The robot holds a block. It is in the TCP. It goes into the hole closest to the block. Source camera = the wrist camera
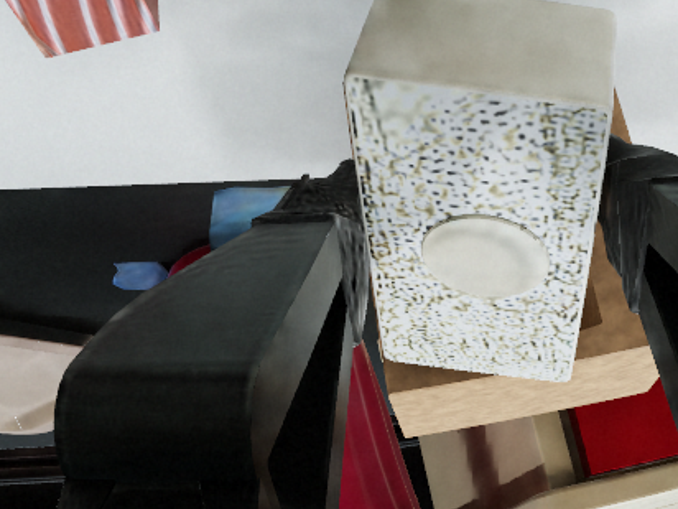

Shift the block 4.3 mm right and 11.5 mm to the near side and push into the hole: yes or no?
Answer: No. That move goes the wrong way. Tilt the block's back end 15.7° to the near side, pivoting on its leading end. Twist it 19.0° counterclockwise, as seen from its back end. Shift the block 4.3 mm right and 11.5 mm to the far side. Then push it straight in.

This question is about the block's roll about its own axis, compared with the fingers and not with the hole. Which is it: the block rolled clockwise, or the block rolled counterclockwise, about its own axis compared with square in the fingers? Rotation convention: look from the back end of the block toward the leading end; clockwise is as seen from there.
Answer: Clockwise

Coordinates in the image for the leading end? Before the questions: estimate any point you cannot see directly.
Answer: (484, 326)

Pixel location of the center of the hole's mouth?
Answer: (507, 292)

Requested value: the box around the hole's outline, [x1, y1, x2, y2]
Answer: [413, 228, 603, 358]

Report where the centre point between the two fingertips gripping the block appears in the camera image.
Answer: (477, 160)

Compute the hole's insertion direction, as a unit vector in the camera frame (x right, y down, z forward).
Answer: [0.00, 0.45, 0.89]

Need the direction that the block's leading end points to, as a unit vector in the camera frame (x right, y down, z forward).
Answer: [0.01, 0.68, 0.73]

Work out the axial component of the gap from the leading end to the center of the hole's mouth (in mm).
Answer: 11.2

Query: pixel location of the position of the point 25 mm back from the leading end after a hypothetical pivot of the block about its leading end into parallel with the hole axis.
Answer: (485, 283)

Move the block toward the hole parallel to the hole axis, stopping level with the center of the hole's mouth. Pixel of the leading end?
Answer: (483, 342)
